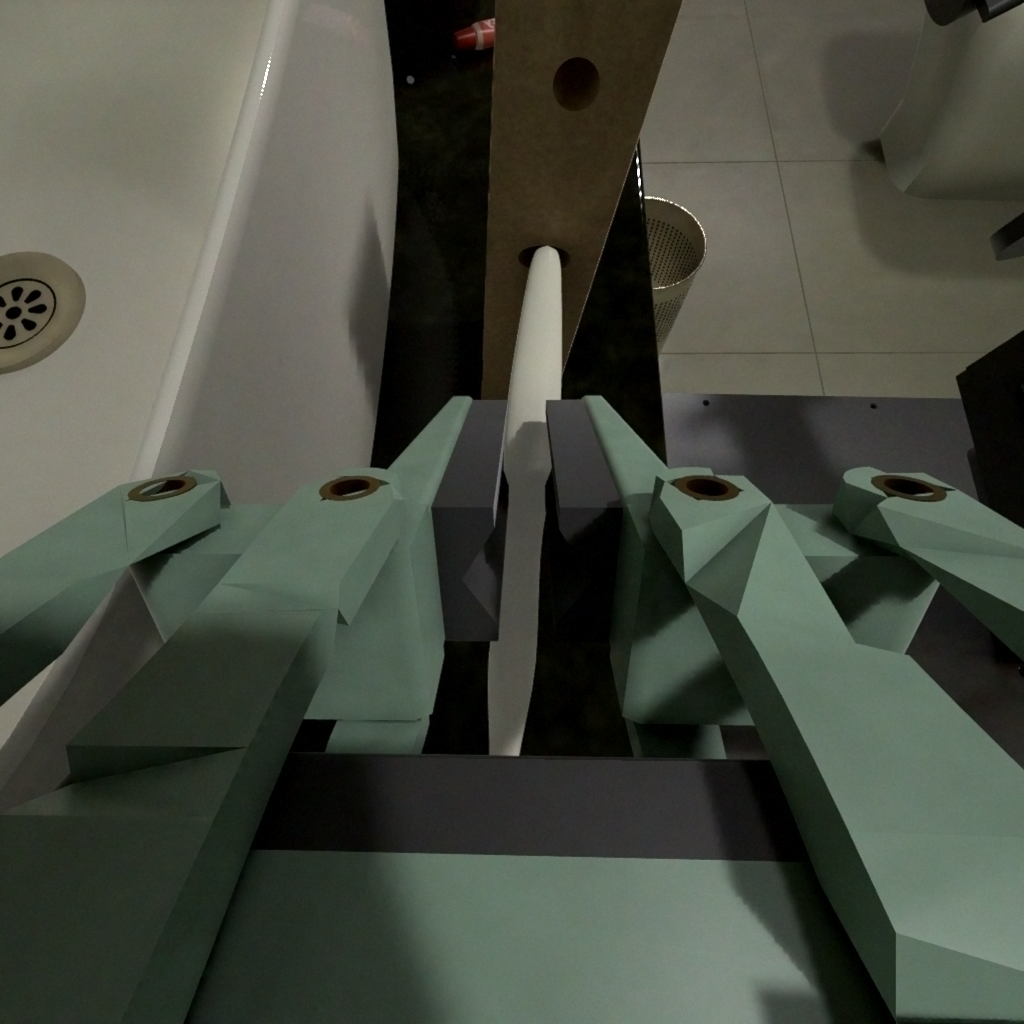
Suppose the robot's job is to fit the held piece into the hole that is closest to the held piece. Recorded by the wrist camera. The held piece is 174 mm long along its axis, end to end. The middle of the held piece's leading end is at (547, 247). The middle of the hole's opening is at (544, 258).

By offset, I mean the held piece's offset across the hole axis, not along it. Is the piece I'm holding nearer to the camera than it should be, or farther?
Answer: It's nearer than it should be.
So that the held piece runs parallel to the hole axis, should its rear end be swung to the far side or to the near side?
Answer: Near side
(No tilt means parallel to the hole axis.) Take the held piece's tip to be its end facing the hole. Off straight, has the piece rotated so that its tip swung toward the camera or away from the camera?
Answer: Toward the camera
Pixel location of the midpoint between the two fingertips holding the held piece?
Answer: (526, 451)
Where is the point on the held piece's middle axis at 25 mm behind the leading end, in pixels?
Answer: (539, 336)
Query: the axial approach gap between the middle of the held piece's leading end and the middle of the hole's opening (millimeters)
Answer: 2
